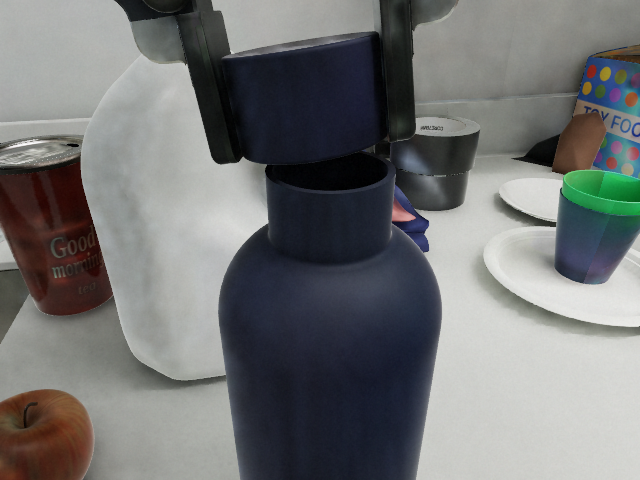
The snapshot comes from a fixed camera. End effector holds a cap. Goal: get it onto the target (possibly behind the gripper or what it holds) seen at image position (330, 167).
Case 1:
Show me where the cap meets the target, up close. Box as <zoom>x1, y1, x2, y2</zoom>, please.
<zoom>200, 0, 510, 310</zoom>
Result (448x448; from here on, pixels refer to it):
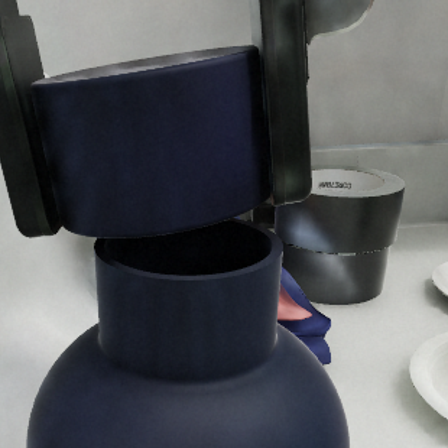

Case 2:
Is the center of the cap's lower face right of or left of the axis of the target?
Left

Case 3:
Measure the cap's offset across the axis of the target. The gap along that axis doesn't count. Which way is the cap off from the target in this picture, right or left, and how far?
Left, 4.3 mm

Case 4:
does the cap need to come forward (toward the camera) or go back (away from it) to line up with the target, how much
forward, 6.5 mm

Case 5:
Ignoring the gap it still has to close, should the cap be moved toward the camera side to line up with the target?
Yes

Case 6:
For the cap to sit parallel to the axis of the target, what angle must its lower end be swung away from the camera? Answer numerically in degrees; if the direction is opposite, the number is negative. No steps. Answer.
2.3

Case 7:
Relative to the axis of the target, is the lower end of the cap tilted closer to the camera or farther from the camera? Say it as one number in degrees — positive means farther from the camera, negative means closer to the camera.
-2.3

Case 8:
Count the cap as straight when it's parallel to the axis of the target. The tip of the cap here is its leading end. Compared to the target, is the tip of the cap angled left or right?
Right.

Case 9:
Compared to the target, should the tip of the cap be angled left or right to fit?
Left.
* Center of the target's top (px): [188, 242]
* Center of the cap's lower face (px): [166, 205]
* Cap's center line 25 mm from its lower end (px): [145, 70]
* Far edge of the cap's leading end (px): [168, 181]
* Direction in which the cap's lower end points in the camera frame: [0.15, 0.89, 0.44]
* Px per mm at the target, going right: 5.1
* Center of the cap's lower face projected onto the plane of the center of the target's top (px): [166, 231]
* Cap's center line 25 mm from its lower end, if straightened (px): [165, 69]
